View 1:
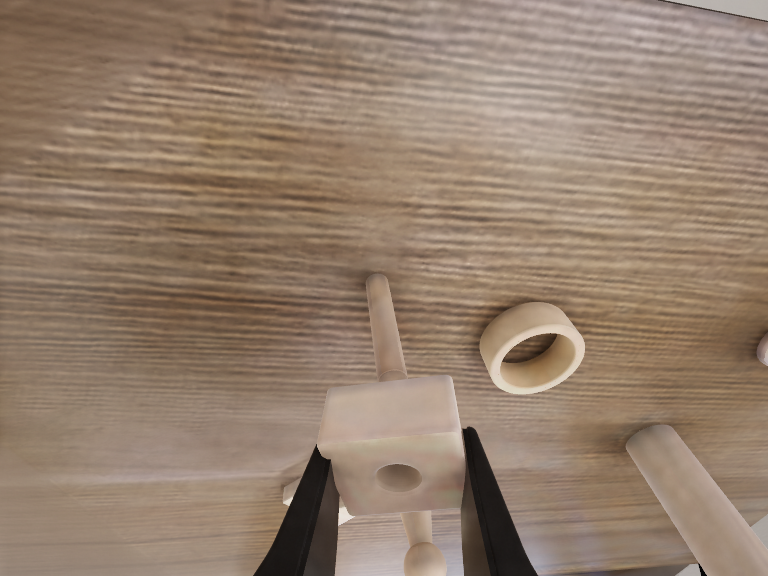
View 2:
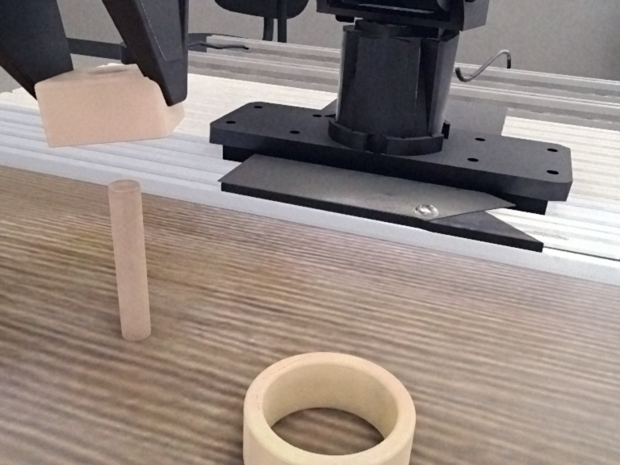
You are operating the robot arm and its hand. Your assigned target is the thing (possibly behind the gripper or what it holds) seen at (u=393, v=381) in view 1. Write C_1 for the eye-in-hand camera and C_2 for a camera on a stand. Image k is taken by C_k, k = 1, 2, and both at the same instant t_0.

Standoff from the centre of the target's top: 14.7 mm
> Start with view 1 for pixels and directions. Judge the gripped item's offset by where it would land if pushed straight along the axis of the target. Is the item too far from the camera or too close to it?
Too close to the camera, by 2.1 mm.
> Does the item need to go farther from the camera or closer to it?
Farther from the camera, by 2.1 mm.
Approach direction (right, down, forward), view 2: [-0.05, 0.90, 0.44]
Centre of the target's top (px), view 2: (124, 184)
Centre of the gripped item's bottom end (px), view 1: (398, 420)
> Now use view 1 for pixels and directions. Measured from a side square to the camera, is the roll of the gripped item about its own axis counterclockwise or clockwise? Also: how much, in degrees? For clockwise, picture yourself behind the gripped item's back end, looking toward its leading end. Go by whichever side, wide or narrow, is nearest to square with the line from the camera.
10.9° counterclockwise
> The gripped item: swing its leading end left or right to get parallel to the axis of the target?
Left
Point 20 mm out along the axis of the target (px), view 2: (118, 113)
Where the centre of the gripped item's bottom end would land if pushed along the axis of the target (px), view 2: (125, 181)
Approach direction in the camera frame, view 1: [-0.11, -0.57, 0.81]
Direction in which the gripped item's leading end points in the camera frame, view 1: [0.04, -0.54, 0.84]
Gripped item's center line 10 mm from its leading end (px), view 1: (398, 455)
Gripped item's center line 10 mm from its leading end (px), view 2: (114, 93)
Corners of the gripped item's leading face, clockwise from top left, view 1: (325, 387), (452, 372), (464, 449), (355, 460)
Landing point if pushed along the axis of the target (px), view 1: (391, 376)
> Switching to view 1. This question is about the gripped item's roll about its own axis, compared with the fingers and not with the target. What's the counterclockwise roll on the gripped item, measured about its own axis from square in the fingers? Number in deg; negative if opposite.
10.1
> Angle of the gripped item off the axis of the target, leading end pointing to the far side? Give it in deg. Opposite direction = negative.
3.7
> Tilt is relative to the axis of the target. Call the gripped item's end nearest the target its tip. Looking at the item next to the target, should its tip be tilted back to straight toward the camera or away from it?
Its tip should be tilted back toward the camera.
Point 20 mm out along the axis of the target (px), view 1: (403, 443)
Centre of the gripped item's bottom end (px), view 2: (121, 130)
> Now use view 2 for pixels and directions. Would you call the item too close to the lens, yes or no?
No
